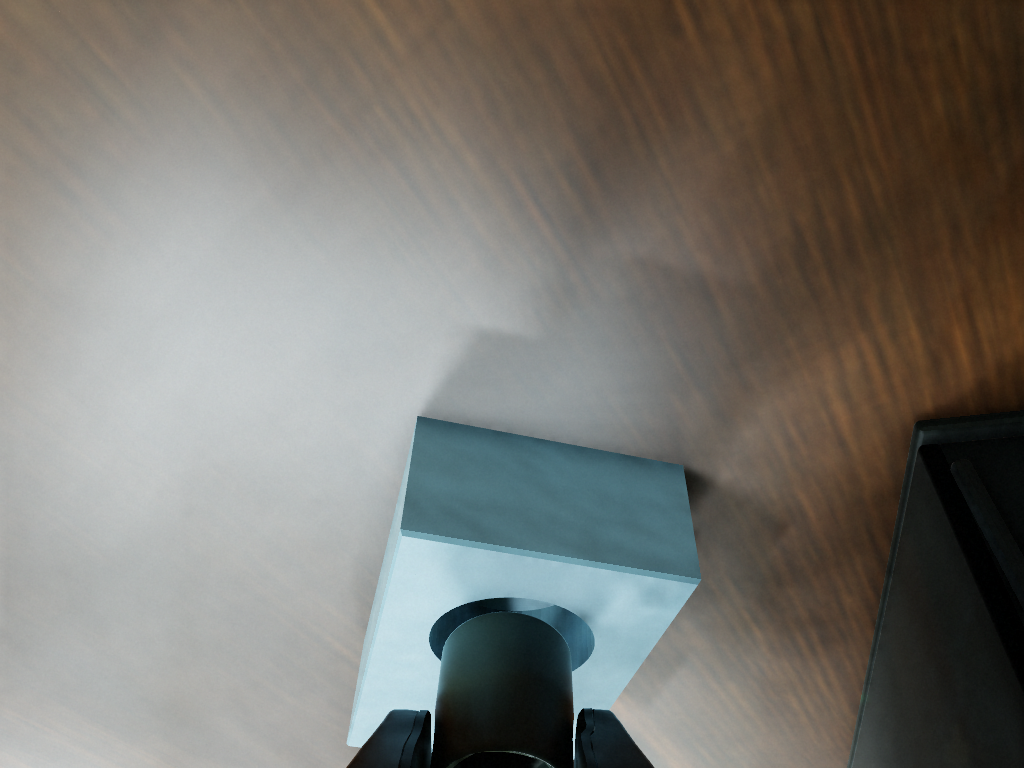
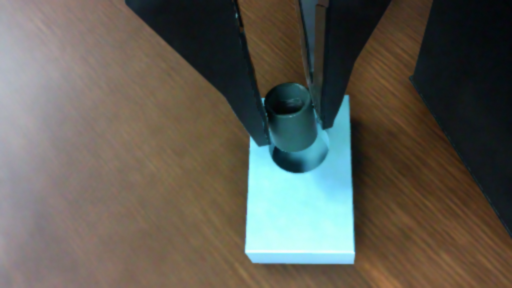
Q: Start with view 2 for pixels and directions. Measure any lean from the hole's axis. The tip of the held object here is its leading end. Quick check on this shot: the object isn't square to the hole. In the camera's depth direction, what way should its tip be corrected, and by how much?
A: Away from the camera, 15°
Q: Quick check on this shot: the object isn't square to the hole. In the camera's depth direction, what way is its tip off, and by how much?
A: Toward the camera, 15°
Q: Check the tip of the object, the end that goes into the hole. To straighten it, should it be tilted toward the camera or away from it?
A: Away from it
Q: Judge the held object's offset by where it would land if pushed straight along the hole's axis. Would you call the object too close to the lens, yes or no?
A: No
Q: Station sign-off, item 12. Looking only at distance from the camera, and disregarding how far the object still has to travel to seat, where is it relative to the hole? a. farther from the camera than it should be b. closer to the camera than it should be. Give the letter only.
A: a
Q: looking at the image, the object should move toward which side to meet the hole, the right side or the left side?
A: the right side
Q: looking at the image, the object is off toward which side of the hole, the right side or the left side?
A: the left side
